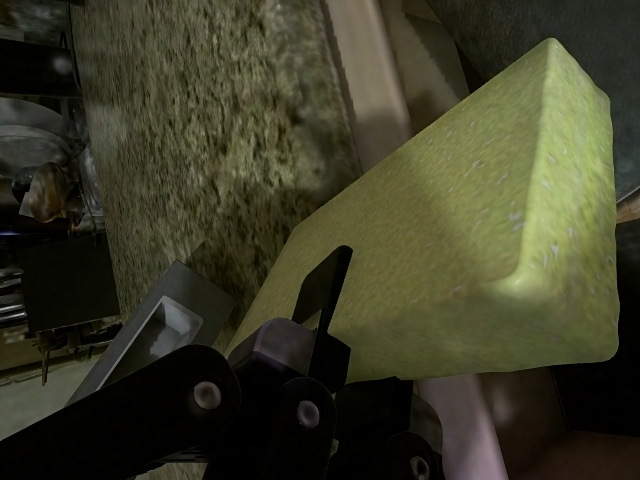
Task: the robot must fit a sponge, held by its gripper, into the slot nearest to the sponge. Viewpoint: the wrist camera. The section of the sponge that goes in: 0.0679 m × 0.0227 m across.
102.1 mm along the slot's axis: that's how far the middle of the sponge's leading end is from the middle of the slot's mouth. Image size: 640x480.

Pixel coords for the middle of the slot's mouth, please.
(145, 367)
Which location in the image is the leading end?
(280, 306)
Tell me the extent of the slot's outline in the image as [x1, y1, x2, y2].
[76, 299, 200, 447]
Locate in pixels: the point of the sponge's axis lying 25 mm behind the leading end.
(314, 290)
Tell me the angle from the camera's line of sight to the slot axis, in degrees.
12
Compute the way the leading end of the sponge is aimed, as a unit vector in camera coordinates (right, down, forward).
[-0.53, 0.34, 0.78]
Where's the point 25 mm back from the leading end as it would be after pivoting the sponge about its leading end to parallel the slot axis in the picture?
(314, 291)
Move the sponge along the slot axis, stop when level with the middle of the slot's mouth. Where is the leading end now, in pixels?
(199, 342)
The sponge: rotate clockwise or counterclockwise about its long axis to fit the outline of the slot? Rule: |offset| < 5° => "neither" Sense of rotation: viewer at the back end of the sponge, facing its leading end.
neither
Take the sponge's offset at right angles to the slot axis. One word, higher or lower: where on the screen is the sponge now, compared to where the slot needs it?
higher
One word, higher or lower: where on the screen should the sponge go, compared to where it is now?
lower
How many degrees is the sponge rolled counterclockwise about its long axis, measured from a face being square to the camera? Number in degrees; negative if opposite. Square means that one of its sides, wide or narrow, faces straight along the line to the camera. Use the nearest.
+35
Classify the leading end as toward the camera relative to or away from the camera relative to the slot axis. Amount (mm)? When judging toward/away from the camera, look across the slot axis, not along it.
32 mm away
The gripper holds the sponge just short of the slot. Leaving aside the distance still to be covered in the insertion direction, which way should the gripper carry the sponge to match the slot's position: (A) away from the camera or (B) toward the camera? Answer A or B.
B
